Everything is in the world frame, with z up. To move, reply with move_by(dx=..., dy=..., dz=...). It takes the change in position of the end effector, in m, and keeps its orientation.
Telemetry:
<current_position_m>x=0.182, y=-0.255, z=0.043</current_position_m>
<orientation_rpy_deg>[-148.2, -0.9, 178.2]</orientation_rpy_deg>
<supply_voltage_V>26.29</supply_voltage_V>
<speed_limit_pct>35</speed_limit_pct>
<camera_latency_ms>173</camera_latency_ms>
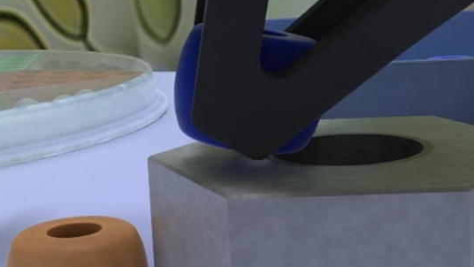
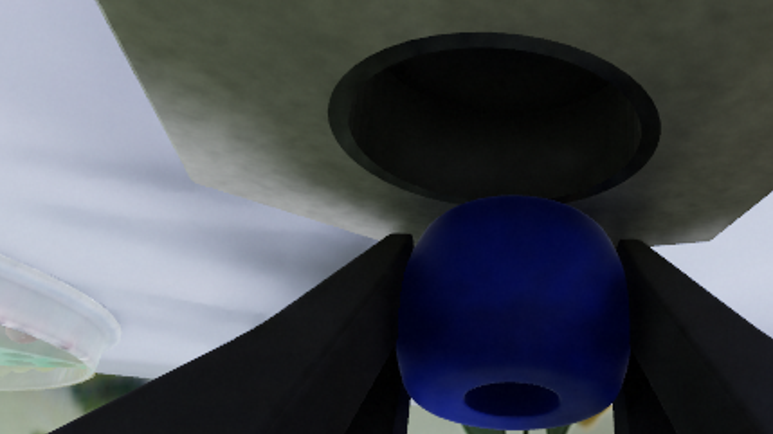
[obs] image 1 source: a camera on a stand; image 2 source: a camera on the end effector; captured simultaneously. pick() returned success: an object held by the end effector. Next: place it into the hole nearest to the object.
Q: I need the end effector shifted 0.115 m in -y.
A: move_by(dx=0.000, dy=-0.115, dz=0.000)
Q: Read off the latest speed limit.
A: 35%
